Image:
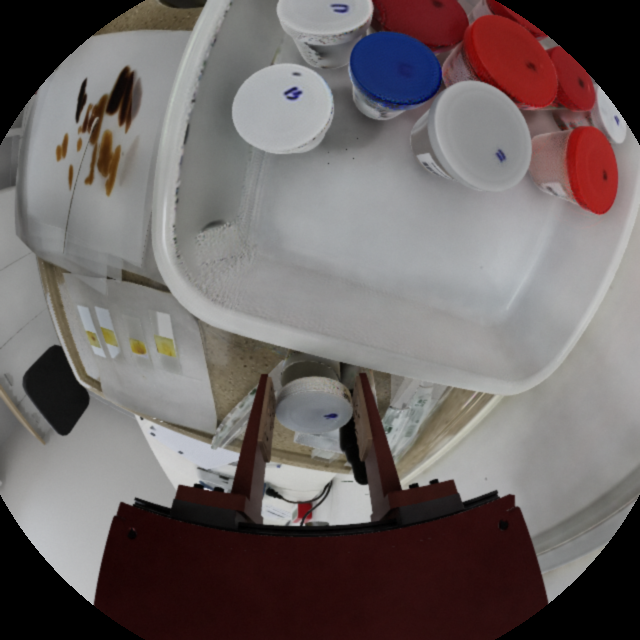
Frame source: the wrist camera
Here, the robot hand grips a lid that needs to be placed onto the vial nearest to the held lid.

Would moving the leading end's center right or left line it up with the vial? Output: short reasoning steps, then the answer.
Leading end at (313, 401), vial at (309, 383)
Gap along the axis ≈ 19.5 mm
Pushed straight on, it lands at (316, 377)
Its miss has a component of 5.6 px right
Scale that way ≈ 1.58 px/mm
Offset = 5.6 / 1.58 = 3.5 mm
Answer: Left
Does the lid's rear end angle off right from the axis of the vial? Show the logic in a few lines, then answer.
Leading end at (313, 401)
10 mm back along its center line: (314, 415)
If it were straight, that would be at (312, 415)
The difference has a component of 1.7 px right
At about 1.85 px/mm, that's 1.7 / 1.85 = 0.9 mm
Its rear end leans asin(0.9 / 10) = 5° that way, so its leading end points left
Answer: Yes
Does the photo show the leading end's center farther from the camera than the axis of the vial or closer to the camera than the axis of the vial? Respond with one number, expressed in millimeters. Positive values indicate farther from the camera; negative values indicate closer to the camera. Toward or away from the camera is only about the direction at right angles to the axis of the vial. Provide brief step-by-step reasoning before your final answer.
Leading end at (313, 401), vial at (309, 383)
Gap along the axis ≈ 19.5 mm
Pushed straight on, it lands at (316, 377)
Its miss has a component of 6.0 px closer to the camera
Scale that way ≈ 1.09 px/mm
Offset = 6.0 / 1.09 = 5.5 mm
Answer: -5.5
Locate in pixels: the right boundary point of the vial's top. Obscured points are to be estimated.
(340, 386)
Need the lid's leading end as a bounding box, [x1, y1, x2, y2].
[276, 376, 351, 421]
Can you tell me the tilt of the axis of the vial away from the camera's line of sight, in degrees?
47°
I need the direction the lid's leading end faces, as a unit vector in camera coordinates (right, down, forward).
[-0.04, -0.56, 0.83]
